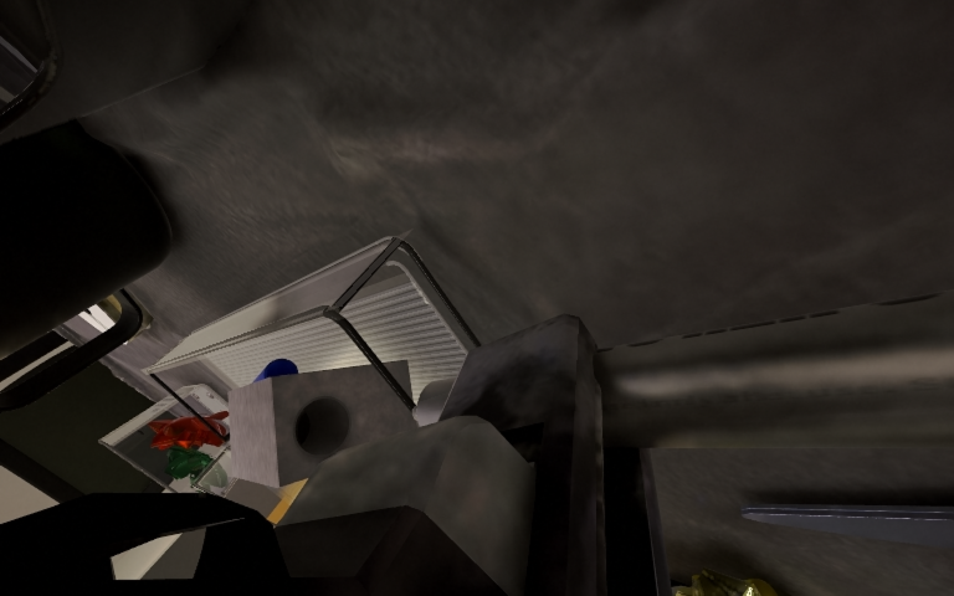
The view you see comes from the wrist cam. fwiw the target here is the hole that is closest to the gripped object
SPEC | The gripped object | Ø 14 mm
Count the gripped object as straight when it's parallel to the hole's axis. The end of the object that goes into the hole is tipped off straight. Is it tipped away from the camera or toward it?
toward
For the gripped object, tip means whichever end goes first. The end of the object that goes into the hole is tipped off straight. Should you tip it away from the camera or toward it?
away
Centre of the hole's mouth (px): x=323, y=426
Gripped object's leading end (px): x=415, y=413
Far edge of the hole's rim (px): x=349, y=424
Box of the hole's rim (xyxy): [295, 398, 349, 455]
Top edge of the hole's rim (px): x=324, y=398
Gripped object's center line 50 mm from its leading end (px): x=647, y=393
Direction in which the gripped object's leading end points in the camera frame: [-0.73, 0.25, 0.63]
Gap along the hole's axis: 50.0 mm
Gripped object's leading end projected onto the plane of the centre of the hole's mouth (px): x=321, y=420
